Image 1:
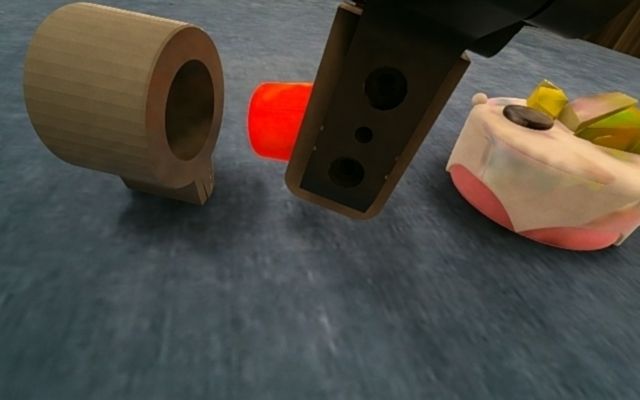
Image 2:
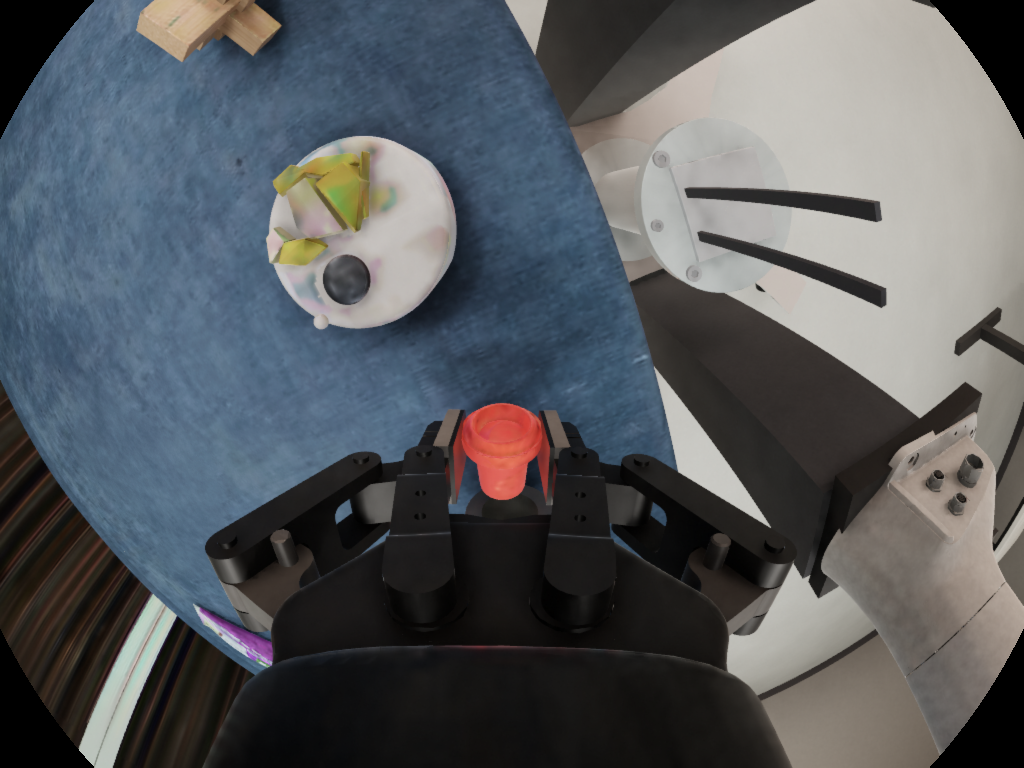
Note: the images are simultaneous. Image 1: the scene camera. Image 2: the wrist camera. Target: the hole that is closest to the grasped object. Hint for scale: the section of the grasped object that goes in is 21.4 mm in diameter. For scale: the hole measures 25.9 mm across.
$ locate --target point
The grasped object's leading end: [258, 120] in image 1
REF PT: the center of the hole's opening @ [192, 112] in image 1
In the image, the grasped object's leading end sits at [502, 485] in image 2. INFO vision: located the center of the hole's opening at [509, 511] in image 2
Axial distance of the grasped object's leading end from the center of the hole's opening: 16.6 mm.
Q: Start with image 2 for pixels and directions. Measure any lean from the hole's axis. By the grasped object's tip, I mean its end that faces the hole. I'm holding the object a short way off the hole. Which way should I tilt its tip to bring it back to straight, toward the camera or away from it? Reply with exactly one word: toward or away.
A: toward

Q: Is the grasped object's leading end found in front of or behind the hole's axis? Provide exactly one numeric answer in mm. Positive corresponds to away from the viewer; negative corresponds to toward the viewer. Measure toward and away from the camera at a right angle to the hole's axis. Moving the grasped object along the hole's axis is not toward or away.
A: -0.2

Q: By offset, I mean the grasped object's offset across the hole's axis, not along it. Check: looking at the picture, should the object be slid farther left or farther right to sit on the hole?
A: Farther right

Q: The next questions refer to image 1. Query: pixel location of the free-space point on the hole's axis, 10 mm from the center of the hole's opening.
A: [229, 120]

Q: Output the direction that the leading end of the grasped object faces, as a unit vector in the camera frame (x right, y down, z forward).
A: [-0.98, -0.12, 0.14]

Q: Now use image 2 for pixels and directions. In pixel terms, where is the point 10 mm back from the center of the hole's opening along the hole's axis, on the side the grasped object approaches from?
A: [509, 495]

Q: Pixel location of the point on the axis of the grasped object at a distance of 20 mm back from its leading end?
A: [502, 452]

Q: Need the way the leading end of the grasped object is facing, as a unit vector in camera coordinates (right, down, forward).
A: [-0.01, 0.83, 0.56]

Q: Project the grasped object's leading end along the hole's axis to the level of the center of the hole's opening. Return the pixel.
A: [503, 511]

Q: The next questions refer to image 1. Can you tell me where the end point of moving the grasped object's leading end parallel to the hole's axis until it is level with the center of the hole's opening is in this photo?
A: [198, 107]

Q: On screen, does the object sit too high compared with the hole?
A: Yes

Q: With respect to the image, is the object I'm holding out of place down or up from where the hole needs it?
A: up
